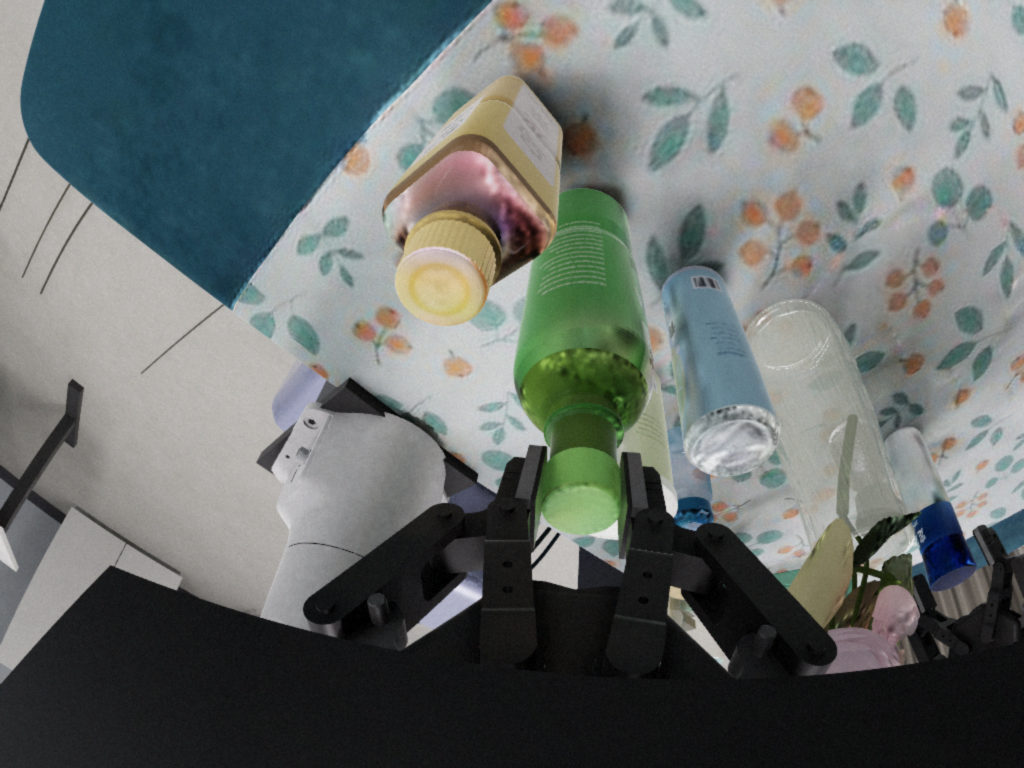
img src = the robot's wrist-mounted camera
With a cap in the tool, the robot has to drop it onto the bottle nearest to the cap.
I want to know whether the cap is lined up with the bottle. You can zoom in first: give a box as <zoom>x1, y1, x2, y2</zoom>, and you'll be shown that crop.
<zoom>510, 450, 630, 570</zoom>
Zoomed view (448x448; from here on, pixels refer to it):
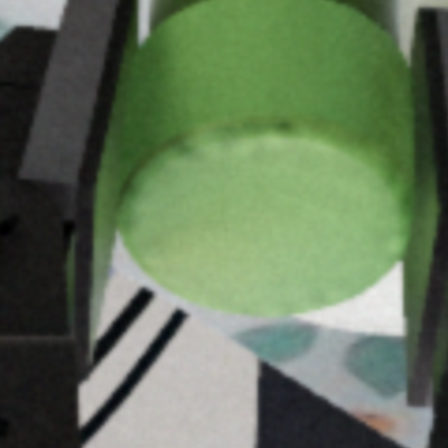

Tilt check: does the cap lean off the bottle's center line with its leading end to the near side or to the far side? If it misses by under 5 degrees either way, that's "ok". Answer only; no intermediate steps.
Far side

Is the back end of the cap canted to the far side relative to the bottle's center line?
No

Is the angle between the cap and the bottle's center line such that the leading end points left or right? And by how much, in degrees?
0 degrees

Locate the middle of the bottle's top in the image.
(273, 72)

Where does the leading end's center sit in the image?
(269, 95)

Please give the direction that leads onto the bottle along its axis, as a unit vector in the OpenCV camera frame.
[0.11, -0.68, 0.73]

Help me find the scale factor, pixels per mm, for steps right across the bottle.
9.8

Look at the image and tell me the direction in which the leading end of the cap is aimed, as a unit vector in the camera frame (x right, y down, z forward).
[0.11, -0.58, 0.81]

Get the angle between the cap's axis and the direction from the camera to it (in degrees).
45 degrees

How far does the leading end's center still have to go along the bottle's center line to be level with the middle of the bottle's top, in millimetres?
3 mm

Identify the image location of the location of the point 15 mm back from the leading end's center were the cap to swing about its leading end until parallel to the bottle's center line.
(265, 218)

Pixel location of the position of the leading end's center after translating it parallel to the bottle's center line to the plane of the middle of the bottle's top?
(269, 75)
